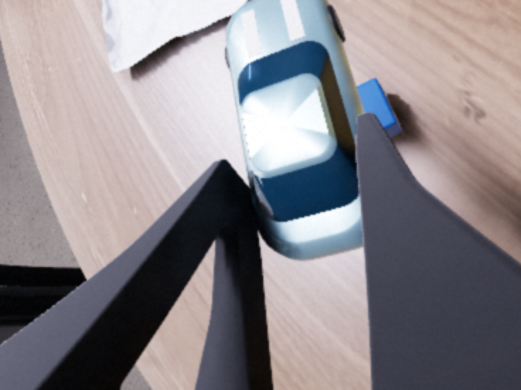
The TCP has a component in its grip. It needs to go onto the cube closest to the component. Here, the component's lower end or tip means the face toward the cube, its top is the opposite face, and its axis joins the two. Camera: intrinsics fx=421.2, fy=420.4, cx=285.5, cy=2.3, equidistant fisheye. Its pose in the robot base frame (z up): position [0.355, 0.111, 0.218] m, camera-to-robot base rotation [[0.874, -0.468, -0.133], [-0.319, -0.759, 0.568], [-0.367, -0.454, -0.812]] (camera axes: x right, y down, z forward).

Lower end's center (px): (307, 118)
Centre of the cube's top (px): (362, 110)
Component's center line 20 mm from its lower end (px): (278, 96)
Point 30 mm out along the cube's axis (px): (347, 94)
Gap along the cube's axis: 88.0 mm
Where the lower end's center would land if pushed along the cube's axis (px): (369, 158)
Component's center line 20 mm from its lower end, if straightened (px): (279, 99)
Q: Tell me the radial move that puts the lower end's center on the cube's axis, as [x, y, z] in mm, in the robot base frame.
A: [5.7, 22.4, 0.0]
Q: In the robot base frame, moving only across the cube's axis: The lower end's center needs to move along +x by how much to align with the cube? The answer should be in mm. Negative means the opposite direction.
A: 5.7
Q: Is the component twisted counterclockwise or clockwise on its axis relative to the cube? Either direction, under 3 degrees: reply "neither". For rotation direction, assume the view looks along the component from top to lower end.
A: Clockwise
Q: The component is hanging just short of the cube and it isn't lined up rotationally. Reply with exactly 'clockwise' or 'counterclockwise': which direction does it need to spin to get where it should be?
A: counterclockwise
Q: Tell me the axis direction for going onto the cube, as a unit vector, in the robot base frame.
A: [0.00, 0.00, -1.00]
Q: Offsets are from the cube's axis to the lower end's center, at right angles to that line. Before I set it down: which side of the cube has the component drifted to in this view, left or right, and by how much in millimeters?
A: Right, 2.4 millimeters
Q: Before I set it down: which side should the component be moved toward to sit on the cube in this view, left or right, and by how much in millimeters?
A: Left, 2.4 millimeters
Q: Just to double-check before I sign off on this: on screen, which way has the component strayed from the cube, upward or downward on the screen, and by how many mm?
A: Downward, 23.0 mm
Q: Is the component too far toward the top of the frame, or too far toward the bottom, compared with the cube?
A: Too far toward the bottom
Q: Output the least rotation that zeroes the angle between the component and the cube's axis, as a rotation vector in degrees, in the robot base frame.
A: [2, -1, 0]
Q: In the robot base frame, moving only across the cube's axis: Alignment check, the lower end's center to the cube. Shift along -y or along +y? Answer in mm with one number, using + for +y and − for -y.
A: 22.4
